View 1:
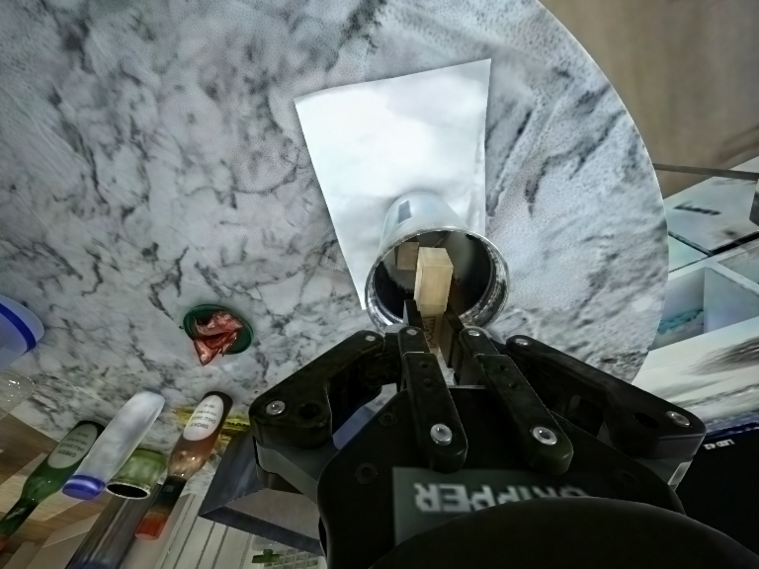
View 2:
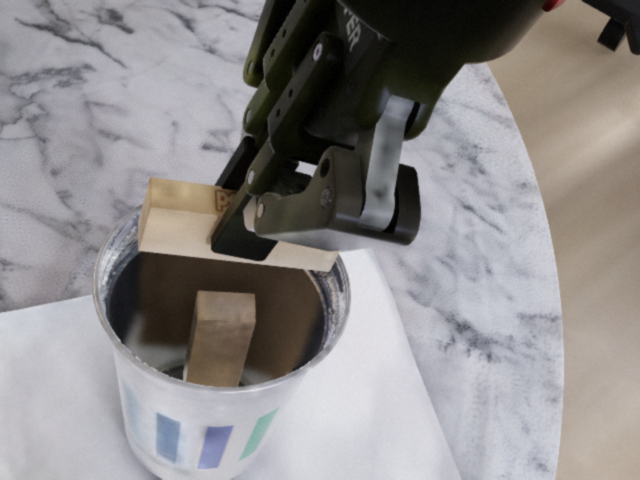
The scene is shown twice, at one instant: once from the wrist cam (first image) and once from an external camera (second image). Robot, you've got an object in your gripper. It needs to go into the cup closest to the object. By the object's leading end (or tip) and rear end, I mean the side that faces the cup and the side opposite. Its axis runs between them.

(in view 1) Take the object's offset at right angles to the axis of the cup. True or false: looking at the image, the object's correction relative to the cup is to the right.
True
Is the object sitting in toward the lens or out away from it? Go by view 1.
in
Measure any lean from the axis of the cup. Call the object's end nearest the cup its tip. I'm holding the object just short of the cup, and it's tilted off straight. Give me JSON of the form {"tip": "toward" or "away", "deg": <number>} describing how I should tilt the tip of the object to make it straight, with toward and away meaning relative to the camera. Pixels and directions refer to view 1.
{"tip": "toward", "deg": 7}
